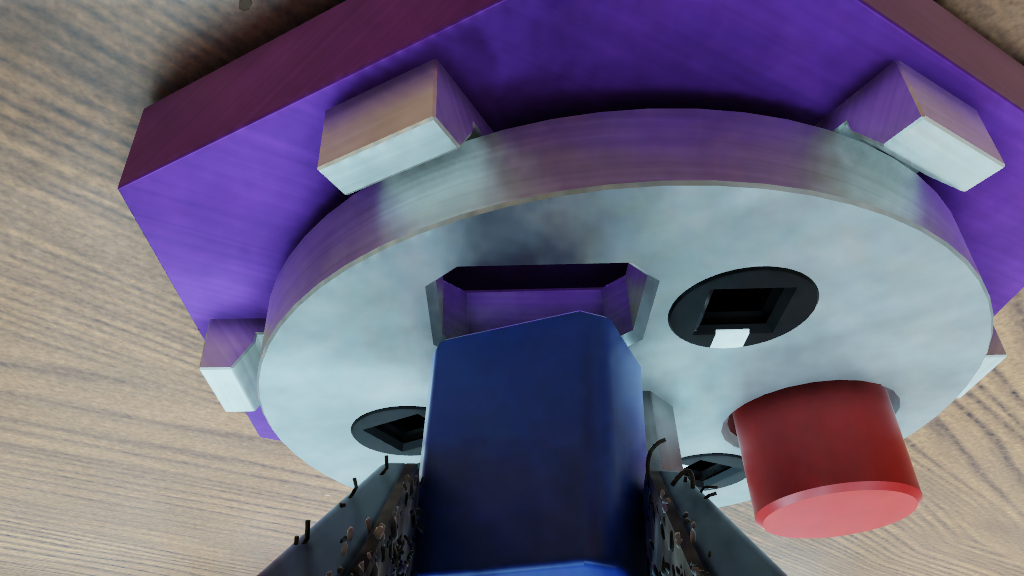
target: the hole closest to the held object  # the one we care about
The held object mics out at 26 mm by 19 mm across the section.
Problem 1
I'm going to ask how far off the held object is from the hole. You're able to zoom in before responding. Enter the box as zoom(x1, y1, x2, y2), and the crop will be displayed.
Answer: zoom(340, 116, 800, 576)
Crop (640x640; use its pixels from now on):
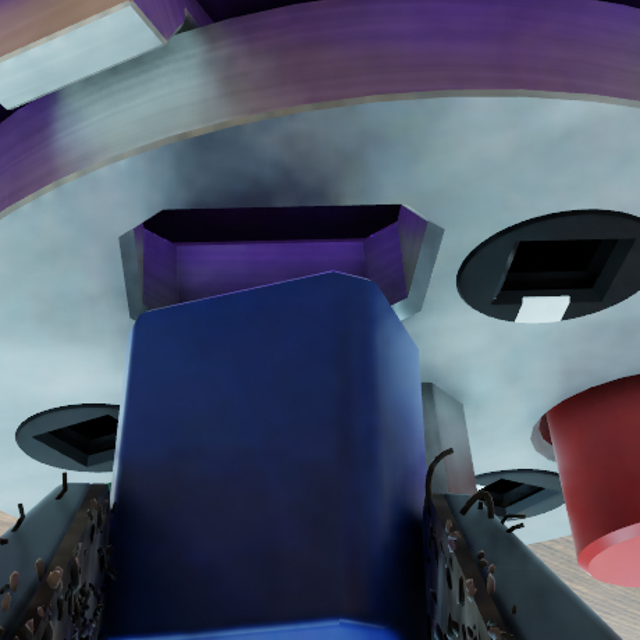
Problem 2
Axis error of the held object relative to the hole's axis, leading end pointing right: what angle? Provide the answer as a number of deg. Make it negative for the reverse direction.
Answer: +4
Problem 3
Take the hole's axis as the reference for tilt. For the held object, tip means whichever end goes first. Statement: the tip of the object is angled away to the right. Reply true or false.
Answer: true
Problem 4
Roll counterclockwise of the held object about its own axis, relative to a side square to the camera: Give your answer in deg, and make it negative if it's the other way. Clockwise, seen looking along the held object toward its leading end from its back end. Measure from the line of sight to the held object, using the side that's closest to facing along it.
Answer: +24
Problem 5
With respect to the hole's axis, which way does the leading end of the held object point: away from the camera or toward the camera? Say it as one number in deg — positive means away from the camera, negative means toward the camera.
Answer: +1
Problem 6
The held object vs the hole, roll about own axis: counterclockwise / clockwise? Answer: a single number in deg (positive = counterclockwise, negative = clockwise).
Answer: +25
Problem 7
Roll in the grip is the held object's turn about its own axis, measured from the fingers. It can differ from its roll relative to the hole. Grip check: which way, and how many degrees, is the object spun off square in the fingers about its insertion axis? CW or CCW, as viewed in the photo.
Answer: CCW 24°
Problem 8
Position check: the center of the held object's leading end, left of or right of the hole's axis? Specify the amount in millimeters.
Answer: Left, 0.9 mm
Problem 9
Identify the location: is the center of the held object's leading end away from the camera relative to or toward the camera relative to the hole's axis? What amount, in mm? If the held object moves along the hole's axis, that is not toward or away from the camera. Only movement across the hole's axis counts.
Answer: Away, 6.6 mm
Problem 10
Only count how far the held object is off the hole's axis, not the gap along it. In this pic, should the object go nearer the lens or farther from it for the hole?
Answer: Nearer
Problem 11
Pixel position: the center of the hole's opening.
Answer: (279, 276)
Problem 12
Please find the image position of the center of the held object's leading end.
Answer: (273, 333)
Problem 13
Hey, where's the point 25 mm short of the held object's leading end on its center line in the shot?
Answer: (268, 582)
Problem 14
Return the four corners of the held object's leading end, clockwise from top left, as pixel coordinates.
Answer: (113, 311), (365, 256), (426, 354), (199, 395)
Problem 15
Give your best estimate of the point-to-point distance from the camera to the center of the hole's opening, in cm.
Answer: 10.5 cm
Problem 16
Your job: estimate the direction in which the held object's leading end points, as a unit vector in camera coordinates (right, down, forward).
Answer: [0.04, -0.82, 0.58]
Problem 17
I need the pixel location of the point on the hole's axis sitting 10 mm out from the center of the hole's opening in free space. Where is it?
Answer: (285, 368)
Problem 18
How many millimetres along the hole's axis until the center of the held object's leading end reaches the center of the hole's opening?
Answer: 2.5 mm
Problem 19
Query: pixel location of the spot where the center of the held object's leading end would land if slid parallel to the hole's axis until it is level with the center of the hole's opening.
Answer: (272, 311)
